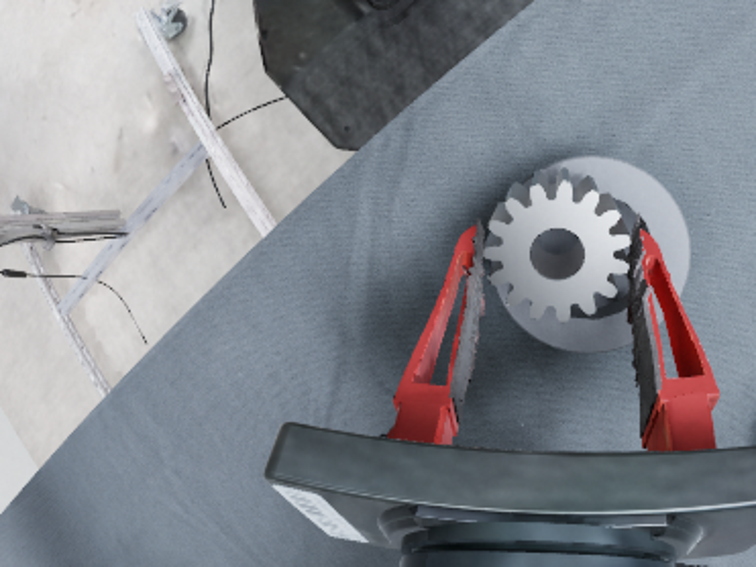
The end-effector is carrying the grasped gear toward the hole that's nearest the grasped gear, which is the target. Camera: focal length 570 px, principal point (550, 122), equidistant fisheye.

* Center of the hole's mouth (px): (591, 257)
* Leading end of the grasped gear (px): (557, 231)
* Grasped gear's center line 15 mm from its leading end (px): (557, 244)
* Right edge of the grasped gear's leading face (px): (622, 231)
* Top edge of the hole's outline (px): (591, 193)
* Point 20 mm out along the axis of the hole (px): (594, 268)
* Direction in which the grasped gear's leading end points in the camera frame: [0.01, -0.06, 1.00]
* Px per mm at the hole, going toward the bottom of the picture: 2.9

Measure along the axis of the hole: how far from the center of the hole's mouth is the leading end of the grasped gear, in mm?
Unclear from nearly end-on: roughly 1 to 21 mm. A side view would settle it.
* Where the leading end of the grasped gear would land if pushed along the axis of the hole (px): (557, 229)

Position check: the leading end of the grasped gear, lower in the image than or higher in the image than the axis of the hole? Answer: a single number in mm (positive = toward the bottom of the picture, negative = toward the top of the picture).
-9.6

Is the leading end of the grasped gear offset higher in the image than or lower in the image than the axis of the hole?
Higher

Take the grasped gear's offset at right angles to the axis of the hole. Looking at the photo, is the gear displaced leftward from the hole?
Yes

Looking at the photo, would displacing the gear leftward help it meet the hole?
No

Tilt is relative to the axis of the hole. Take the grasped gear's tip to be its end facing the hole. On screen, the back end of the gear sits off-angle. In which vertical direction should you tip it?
Up

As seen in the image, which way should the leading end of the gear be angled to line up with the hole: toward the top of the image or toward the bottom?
bottom
